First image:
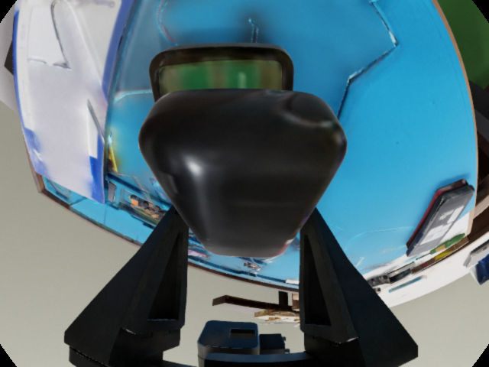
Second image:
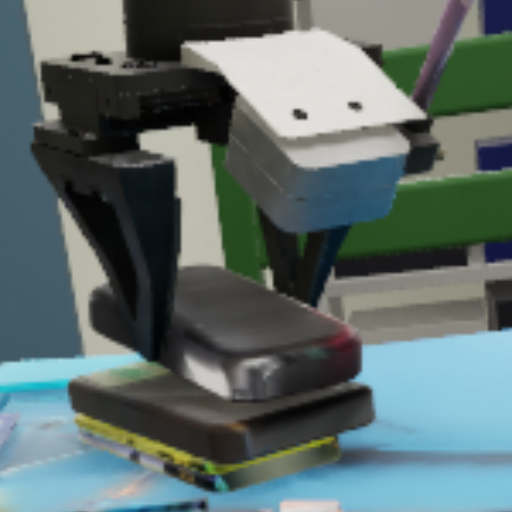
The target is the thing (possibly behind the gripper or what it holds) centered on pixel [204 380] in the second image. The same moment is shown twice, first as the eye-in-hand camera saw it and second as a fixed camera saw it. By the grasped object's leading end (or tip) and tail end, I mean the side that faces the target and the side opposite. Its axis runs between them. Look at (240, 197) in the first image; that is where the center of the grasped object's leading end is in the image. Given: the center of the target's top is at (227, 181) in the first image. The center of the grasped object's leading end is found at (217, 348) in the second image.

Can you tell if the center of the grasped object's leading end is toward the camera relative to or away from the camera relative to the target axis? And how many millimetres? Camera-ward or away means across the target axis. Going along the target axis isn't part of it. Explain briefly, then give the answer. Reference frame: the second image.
The second image: leading end at (217, 348), target at (204, 380)
The first image: leading end at (240, 197), target at (227, 181)
Let g be the gap along the axis, d the offset away from the second image's camera, and s the offset to the right in the second image
s ≈ 6.5 mm
In the second image it looks 11.2 mm out along the axis: 0.98 g + 0.21 d = 11.2
In the first image it looks 6.7 mm out along the axis: 0.71 g - 0.67 d + 0.23 s = 6.7
Solving: g = 10.7 mm, d = 3.5 mm
So: Away, 3.5 mm
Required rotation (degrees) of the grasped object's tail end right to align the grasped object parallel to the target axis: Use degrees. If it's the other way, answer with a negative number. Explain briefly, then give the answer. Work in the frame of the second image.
Leading end at (217, 348)
10 mm back along its center line: (216, 322)
If it were straight, that would be at (214, 322)
The difference has a component of 2.4 px right
At about 2.68 px/mm, that's 2.4 / 2.68 = 0.9 mm
Its tail end leans asin(0.9 / 10) = 5° that way, so its leading end points left
So: -5
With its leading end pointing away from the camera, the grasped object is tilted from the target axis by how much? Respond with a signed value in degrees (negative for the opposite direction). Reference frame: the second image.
8
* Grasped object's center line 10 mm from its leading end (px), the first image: (239, 215)
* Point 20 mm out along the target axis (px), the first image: (223, 211)
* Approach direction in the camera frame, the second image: [0.13, 0.94, 0.33]
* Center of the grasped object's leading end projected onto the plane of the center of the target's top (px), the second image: (221, 376)
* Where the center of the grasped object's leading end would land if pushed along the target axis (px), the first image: (241, 182)
